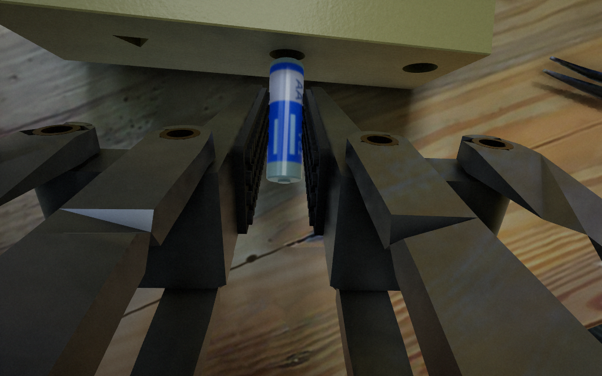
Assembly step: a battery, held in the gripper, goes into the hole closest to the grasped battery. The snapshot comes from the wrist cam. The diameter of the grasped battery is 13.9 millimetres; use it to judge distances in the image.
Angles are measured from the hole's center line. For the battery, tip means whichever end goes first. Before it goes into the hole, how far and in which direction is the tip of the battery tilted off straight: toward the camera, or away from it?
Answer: 13° away from the camera
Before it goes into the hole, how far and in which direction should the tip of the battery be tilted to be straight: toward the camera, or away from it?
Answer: 13° toward the camera
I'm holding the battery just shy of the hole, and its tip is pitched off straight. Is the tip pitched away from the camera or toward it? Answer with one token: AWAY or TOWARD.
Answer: AWAY
